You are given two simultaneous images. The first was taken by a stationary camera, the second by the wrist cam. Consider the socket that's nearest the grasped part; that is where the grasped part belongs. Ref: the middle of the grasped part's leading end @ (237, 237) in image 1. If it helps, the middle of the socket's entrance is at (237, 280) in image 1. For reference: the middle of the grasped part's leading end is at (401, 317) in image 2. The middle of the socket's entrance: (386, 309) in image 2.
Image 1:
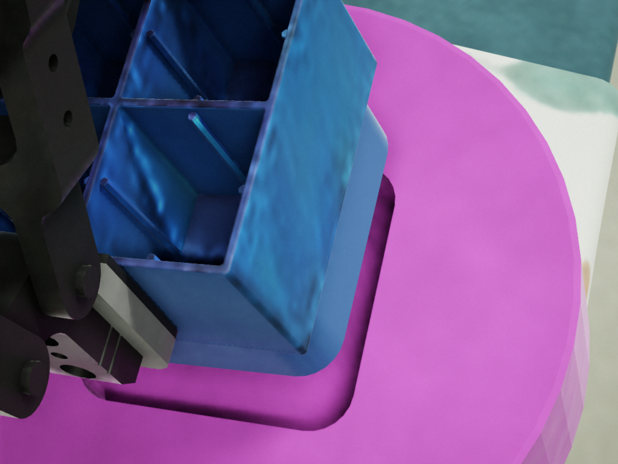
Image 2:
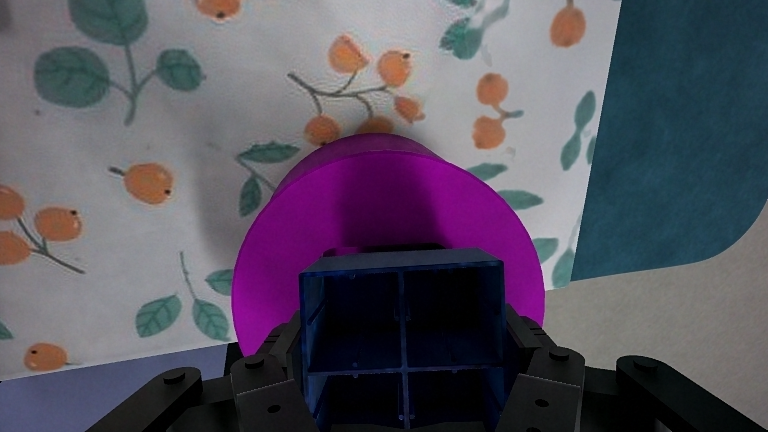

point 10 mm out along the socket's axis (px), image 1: (224, 261)
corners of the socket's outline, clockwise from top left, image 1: (144, 144), (402, 169), (344, 437), (69, 394)
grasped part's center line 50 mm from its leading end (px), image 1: (127, 114)
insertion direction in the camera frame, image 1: [0.22, 0.43, 0.88]
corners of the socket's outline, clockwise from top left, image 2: (315, 249), (450, 241), (455, 367), (327, 373)
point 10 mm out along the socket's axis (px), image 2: (386, 318)
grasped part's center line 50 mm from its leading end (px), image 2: (404, 363)
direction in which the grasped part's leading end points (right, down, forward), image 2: [0.03, -0.03, 1.00]
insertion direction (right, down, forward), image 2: [0.02, -0.17, 0.99]
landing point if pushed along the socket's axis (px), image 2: (401, 310)
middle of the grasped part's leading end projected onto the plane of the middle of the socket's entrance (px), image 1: (248, 253)
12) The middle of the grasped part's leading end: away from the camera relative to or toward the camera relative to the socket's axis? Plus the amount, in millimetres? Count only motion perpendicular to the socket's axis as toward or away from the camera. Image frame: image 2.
away, 0.4 mm
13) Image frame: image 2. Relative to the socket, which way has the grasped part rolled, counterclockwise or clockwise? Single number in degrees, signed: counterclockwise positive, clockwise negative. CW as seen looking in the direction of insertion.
-1
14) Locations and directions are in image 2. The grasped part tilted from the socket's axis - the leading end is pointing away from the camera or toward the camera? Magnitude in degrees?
away, 8 degrees
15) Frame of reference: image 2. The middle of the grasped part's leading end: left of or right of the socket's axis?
right
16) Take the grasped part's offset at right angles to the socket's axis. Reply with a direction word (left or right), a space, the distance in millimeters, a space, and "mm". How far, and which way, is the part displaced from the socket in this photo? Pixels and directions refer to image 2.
right 6.5 mm
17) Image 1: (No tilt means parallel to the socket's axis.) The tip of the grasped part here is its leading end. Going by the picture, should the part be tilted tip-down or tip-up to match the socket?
tip-up
